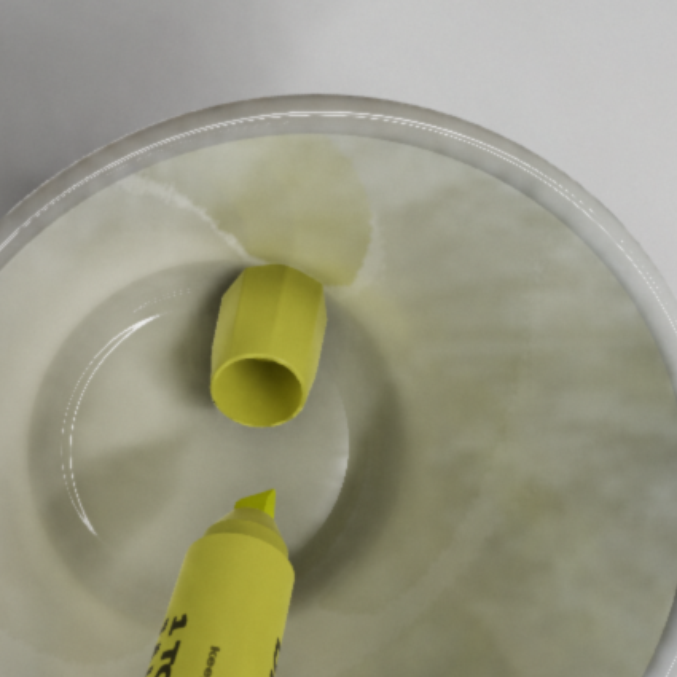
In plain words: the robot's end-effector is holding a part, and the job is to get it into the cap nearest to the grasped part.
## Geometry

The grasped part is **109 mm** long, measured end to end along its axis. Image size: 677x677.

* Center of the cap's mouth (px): (257, 392)
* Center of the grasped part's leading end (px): (263, 491)
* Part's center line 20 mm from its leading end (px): (236, 592)
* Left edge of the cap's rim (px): (214, 386)
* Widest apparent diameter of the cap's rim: 88 px
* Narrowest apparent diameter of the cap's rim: 67 px
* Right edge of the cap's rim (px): (302, 399)
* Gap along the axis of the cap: 21.2 mm
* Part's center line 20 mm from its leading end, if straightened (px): (244, 595)
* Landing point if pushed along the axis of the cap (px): (279, 398)
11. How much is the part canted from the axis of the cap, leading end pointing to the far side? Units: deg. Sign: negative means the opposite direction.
1
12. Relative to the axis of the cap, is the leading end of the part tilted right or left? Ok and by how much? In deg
3° right
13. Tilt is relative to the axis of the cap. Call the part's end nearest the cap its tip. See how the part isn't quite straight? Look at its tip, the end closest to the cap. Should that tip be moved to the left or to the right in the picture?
Left
